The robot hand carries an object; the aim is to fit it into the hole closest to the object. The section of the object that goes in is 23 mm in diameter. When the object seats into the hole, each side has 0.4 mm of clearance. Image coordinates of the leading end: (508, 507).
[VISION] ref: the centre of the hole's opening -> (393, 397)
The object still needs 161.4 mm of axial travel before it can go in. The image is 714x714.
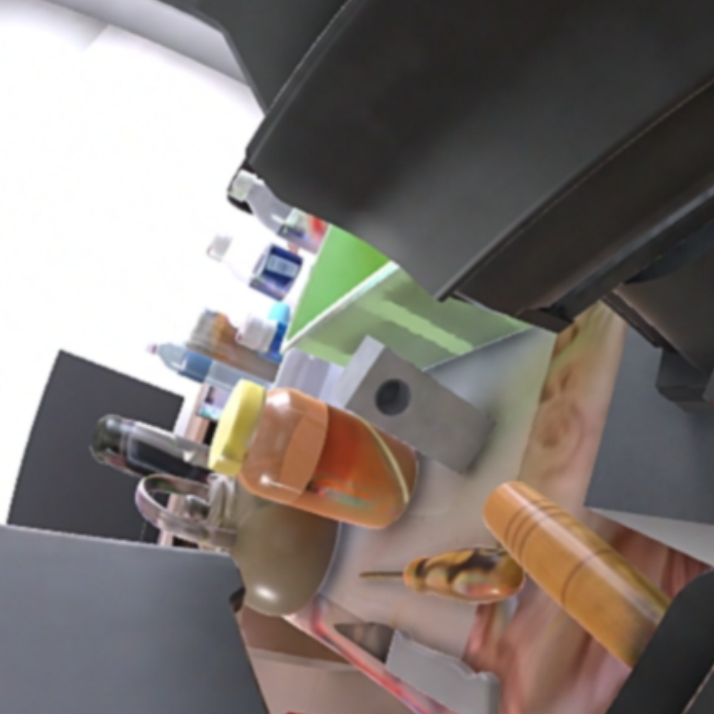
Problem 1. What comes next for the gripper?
Shift the object 12.1 mm right and 7.3 mm down in the image. Then slide it straight in.
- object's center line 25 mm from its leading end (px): (545, 540)
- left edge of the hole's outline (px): (374, 400)
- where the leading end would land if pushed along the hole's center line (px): (373, 389)
